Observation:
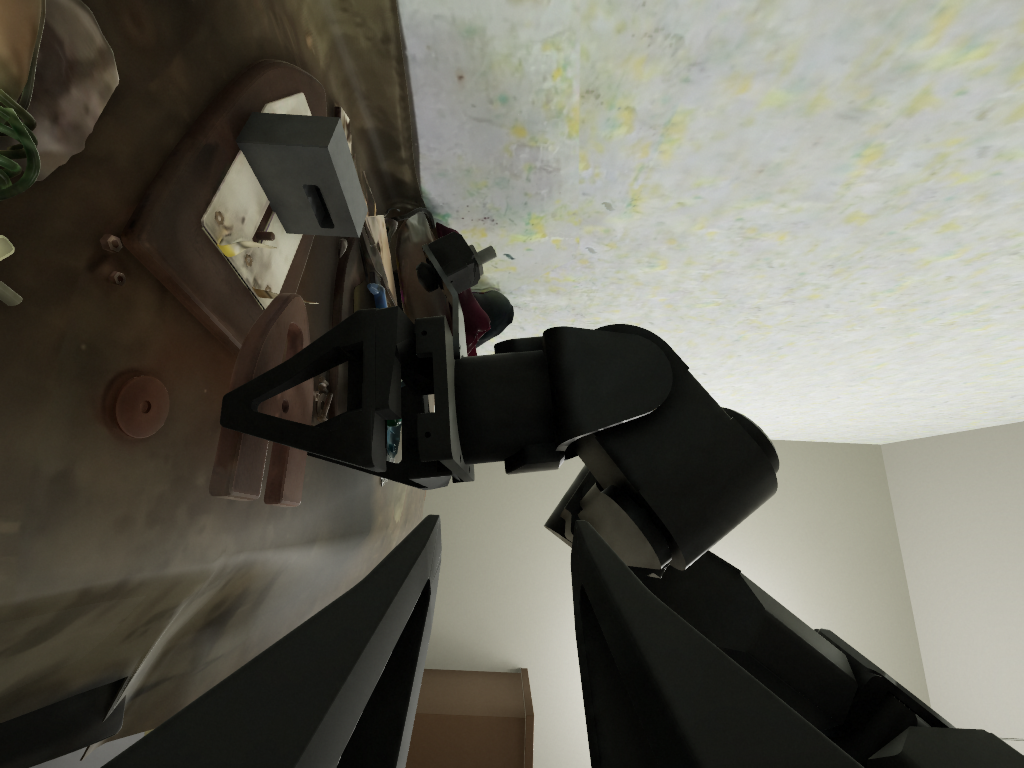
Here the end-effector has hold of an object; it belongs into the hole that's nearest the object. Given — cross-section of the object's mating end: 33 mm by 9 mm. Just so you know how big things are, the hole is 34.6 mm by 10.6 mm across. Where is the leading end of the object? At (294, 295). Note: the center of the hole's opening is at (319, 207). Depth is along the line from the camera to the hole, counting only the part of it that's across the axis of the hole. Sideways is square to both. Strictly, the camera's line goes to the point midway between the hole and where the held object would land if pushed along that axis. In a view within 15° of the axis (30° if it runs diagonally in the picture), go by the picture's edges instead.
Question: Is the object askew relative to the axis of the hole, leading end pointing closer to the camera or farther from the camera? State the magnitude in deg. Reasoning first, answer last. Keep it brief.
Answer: Leading end at (294, 295)
50 mm back along its center line: (281, 374)
If it were straight, that would be at (267, 368)
The difference has a component of 3.9 px farther from the camera
At about 0.81 px/mm, that's 3.9 / 0.81 = 4.8 mm
Its tail end leans asin(4.8 / 50) = 6° that way, so its leading end points closer to the camera
=> Closer, 6 degrees
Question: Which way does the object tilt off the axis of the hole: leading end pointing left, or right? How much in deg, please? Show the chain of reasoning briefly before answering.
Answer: Leading end at (294, 295)
50 mm back along its center line: (281, 374)
If it were straight, that would be at (267, 368)
The difference has a component of 16.0 px right
At about 2.09 px/mm, that's 16.0 / 2.09 = 7.7 mm
Its tail end leans asin(7.7 / 50) = 9° that way, so its leading end points left
=> Left, 9 degrees
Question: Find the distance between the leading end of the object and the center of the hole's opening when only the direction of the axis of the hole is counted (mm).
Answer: 75.6 mm
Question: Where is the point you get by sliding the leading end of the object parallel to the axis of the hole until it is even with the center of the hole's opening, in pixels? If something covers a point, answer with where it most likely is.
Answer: (326, 209)
